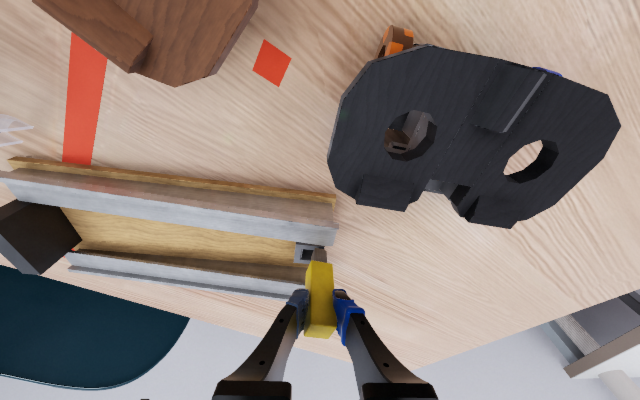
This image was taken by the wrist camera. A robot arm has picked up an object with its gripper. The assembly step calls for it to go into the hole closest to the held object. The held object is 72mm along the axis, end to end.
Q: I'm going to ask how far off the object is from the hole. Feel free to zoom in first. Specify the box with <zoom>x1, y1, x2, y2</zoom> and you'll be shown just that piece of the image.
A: <zoom>270, 220, 370, 320</zoom>
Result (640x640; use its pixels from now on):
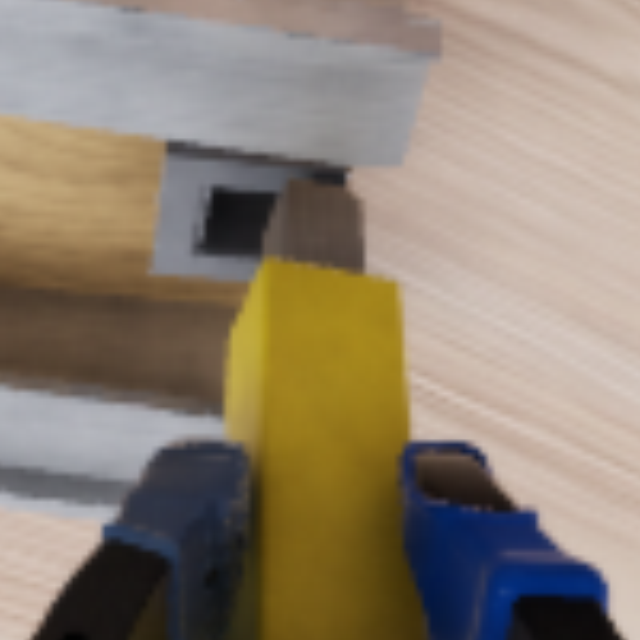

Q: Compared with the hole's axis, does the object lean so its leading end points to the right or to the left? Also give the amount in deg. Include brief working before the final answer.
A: Leading end at (311, 203)
50 mm back along its center line: (317, 525)
If it were straight, that would be at (314, 524)
The difference has a component of 3.6 px to the right
At about 8.24 px/mm, that's 3.6 / 8.24 = 0.4 mm
Its back end leans asin(0.4 / 50) = 0° that way
So: 0°

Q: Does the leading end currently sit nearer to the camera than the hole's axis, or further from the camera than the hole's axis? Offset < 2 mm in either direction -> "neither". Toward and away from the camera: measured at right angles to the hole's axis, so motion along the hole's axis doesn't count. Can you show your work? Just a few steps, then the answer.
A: Leading end at (311, 203), hole at (247, 225)
Gap along the axis ≈ 3.4 mm
Pushed straight in, it lands at (311, 185)
Its miss has a component of 40.4 px nearer to the camera
Scale that way ≈ 4.33 px/mm
Offset = 40.4 / 4.33 = 9.3 mm
So: nearer

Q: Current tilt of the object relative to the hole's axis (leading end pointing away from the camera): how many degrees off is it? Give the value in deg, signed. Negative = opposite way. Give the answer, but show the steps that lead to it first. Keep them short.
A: Leading end at (311, 203)
50 mm back along its center line: (317, 525)
If it were straight, that would be at (314, 524)
The difference has a component of 0.3 px further from the camera
At about 4.4 px/mm, that's 0.3 / 4.4 = 0.1 mm
Its back end leans asin(0.1 / 50) = 0° that way
So: 0

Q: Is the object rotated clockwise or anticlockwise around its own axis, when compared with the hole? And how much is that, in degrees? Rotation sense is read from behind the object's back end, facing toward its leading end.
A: Unclear from this view: somewhere between 33° clockwise and 3° clockwise. I'd look again from closer, or from another side.

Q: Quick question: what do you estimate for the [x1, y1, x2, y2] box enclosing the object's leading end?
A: [267, 173, 356, 232]

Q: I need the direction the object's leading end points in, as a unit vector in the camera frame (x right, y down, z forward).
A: [-0.02, -0.59, 0.81]

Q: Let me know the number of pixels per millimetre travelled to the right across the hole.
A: 6.4

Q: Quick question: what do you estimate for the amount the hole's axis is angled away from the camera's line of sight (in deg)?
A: 50°

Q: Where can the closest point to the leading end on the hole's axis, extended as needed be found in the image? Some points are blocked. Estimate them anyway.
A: (246, 243)
